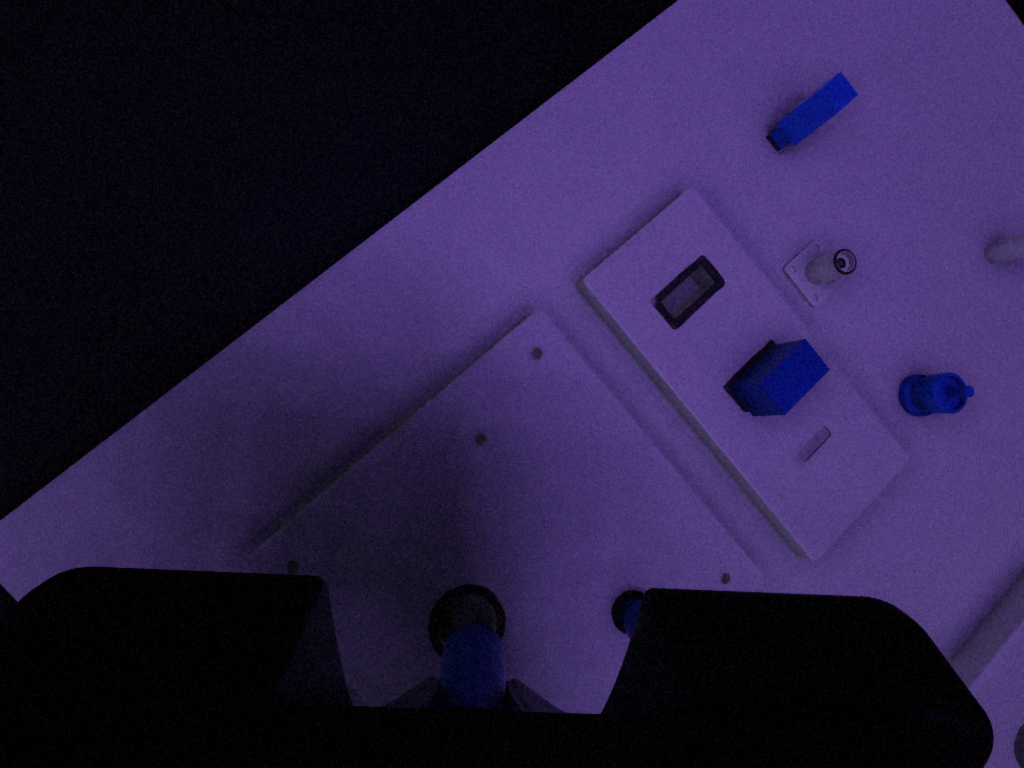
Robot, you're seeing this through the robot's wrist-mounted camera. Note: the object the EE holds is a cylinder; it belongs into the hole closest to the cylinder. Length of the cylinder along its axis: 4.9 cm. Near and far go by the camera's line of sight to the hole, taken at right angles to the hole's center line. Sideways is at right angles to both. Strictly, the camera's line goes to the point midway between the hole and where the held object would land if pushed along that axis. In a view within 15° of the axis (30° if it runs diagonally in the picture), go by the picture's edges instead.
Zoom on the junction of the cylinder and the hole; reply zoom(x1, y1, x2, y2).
zoom(360, 570, 530, 740)
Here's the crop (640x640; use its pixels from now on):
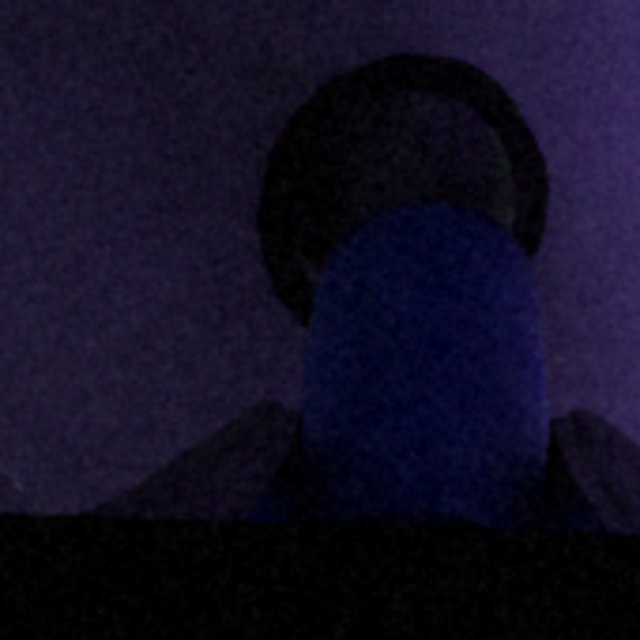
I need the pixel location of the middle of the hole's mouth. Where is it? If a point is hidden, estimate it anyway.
(404, 207)
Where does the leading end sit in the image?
(427, 306)
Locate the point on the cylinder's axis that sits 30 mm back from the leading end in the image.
(419, 496)
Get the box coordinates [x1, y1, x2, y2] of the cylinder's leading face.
[314, 194, 538, 418]
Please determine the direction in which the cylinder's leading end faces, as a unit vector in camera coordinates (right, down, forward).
[-0.04, 0.01, 1.00]
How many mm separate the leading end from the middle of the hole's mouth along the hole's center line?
7.9 mm
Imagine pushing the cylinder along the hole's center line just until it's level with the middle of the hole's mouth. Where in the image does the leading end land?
(410, 273)
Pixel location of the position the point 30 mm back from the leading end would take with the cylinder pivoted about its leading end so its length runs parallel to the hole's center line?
(504, 460)
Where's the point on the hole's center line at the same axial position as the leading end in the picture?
(420, 237)
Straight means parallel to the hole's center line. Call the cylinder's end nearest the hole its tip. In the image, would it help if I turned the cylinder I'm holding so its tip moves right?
No
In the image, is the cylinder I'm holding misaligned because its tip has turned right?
Yes
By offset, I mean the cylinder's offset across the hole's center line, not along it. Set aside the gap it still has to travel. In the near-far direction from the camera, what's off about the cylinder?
It's too far from the camera.
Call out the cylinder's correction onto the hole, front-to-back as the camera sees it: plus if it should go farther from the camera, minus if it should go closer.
-4.5 mm
